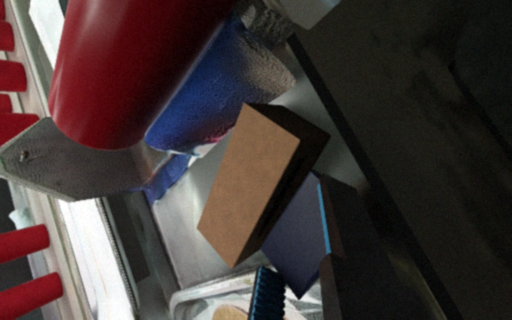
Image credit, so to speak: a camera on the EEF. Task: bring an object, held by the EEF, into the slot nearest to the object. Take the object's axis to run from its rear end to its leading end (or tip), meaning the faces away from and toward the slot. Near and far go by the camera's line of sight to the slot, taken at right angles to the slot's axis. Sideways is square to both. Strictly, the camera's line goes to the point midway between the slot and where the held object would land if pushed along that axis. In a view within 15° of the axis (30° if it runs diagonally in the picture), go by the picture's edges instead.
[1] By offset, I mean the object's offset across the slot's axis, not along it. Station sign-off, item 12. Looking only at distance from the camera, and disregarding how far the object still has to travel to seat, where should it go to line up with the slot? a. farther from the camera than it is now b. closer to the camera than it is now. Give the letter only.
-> a
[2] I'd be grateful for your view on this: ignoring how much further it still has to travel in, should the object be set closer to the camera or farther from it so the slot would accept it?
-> farther
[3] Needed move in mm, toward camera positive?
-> -7.7 mm
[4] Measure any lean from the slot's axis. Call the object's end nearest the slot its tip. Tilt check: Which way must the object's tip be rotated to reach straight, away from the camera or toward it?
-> The tip must be rotated 5° toward the camera.
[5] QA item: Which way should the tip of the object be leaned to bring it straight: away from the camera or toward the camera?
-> The tip should be leaned 5° toward the camera.
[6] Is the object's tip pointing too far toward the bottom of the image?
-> No
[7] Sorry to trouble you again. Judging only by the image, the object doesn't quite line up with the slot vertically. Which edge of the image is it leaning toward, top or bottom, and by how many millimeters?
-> Bottom, 2.5 mm
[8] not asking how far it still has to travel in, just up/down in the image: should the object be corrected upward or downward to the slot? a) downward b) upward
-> b
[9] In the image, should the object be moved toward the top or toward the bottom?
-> Top
